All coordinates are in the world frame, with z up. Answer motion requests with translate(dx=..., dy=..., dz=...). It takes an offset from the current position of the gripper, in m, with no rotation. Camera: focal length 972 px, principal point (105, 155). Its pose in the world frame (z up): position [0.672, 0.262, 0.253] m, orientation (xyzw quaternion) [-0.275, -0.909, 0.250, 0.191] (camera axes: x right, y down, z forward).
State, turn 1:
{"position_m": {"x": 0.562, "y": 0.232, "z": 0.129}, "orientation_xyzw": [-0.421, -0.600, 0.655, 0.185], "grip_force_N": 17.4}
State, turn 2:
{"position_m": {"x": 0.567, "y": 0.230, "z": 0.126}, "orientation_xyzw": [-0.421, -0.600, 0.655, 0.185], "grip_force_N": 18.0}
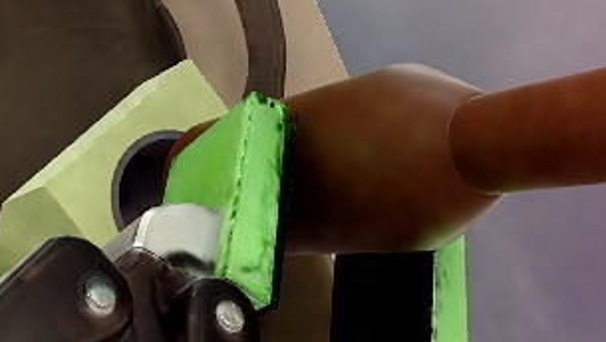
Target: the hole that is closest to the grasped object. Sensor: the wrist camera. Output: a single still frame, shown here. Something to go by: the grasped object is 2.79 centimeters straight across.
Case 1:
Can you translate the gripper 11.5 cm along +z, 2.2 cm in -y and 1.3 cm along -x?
translate(dx=-0.013, dy=-0.022, dz=0.115)
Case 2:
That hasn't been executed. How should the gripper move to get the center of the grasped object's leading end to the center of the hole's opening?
translate(dx=-0.011, dy=-0.014, dz=-0.034)
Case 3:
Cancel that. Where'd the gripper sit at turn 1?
{"x": 0.562, "y": 0.232, "z": 0.129}
